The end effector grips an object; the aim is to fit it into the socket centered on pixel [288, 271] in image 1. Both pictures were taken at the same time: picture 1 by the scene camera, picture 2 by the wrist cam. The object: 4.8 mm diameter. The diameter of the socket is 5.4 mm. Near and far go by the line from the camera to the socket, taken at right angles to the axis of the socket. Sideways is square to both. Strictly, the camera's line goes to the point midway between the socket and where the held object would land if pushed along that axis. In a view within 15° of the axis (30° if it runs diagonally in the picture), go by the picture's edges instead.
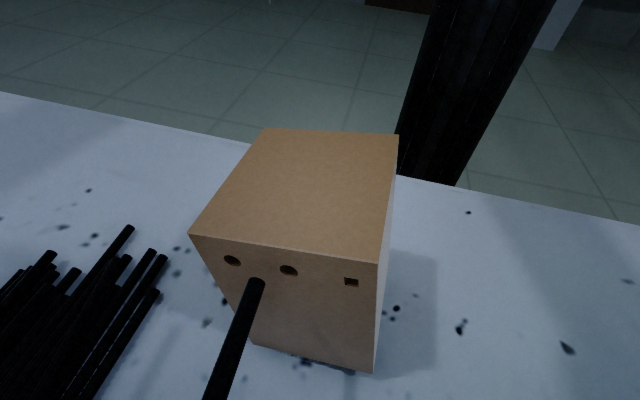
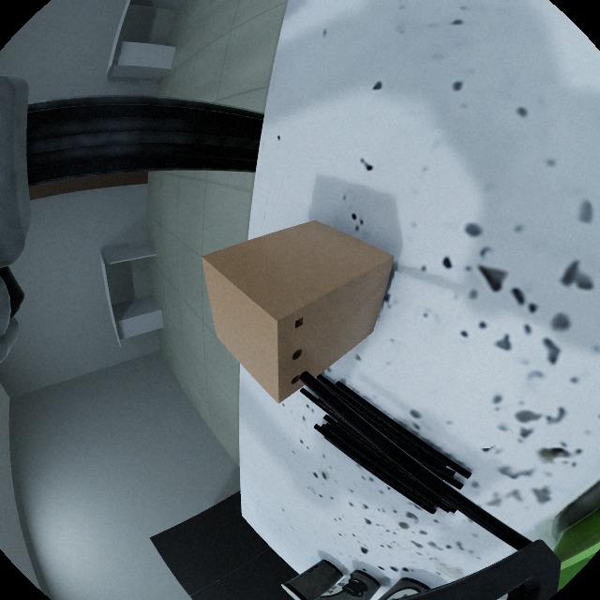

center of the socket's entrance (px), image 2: [297, 354]
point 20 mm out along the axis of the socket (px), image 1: [260, 341]
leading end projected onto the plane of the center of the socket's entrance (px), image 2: [293, 366]
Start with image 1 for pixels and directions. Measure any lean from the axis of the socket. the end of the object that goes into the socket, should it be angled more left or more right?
right
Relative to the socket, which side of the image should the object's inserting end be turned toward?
Right
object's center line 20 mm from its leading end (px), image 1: [229, 358]
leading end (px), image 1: [256, 282]
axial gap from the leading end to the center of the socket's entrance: 6 mm
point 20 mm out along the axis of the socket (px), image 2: [332, 384]
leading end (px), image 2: [303, 375]
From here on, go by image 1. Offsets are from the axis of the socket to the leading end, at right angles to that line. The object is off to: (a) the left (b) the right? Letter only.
a
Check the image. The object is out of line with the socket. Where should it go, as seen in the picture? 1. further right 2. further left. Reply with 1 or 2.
1
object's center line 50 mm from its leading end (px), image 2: [398, 455]
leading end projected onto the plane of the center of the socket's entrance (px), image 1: [265, 263]
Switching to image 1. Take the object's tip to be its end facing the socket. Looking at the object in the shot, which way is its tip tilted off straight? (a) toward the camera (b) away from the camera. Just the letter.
b
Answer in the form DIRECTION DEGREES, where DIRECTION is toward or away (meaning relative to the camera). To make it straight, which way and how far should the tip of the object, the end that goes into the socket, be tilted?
toward 7
